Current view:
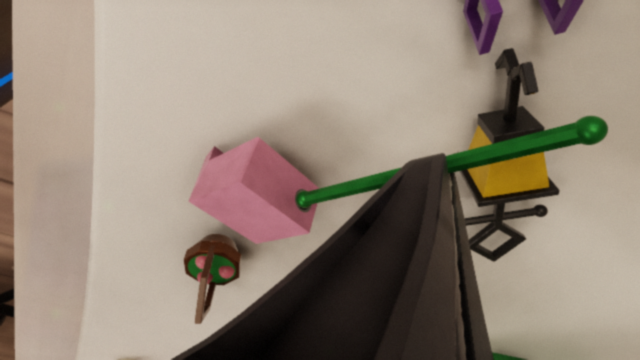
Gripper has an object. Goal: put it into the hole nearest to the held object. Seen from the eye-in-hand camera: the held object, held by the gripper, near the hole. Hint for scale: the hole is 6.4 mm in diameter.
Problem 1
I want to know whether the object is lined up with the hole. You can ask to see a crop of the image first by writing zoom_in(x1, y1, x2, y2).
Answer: zoom_in(240, 130, 380, 270)
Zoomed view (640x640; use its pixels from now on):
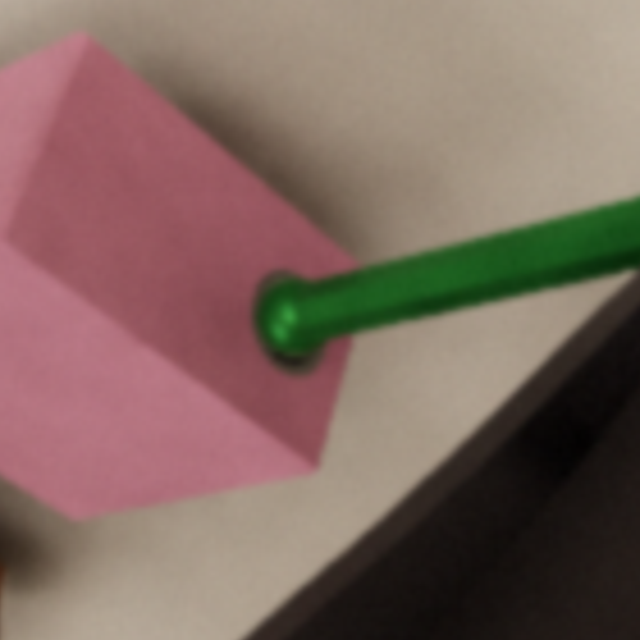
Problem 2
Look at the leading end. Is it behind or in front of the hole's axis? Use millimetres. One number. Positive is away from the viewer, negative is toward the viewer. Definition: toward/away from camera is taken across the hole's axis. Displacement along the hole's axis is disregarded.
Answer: -6
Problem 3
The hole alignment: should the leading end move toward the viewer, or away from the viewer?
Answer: away
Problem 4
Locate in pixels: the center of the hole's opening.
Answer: (290, 322)
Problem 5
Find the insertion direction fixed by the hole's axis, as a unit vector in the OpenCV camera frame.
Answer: [-0.74, 0.23, 0.63]
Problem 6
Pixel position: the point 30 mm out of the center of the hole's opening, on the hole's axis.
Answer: (637, 226)
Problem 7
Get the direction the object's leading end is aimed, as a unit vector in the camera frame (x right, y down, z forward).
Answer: [-0.75, 0.21, 0.63]
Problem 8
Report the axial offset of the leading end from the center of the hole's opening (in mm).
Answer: 4
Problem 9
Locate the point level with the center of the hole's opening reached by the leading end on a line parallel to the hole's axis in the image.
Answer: (230, 333)
